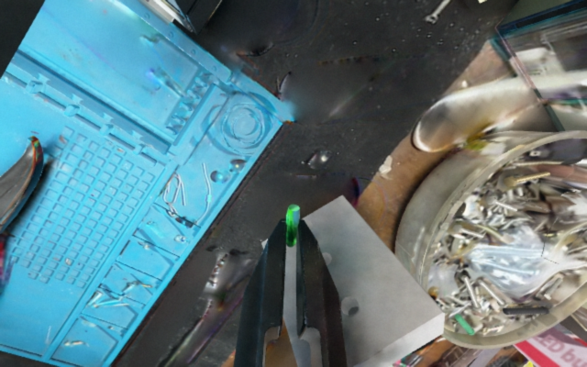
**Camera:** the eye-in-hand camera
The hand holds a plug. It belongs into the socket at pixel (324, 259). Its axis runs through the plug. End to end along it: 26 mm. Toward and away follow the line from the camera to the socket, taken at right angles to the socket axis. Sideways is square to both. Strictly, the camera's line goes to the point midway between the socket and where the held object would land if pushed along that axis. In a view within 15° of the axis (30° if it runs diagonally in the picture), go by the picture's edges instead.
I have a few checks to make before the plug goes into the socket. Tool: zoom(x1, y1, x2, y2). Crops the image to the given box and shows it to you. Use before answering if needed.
zoom(230, 190, 350, 310)
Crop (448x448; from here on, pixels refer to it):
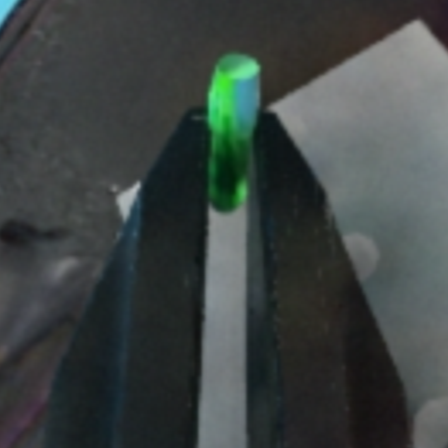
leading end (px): (224, 202)
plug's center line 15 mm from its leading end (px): (233, 128)
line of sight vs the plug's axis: 44°
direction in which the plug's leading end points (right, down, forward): [-0.10, 0.85, 0.52]
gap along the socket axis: 25 mm
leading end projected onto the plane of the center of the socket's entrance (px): (282, 277)
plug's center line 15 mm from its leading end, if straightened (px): (182, 148)

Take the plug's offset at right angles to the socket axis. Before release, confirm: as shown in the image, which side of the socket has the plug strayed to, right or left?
Left

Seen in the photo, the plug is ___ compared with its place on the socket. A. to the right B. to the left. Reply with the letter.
B

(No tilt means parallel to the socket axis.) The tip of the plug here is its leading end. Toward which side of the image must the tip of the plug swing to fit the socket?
Right

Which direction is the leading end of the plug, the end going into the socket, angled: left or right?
left
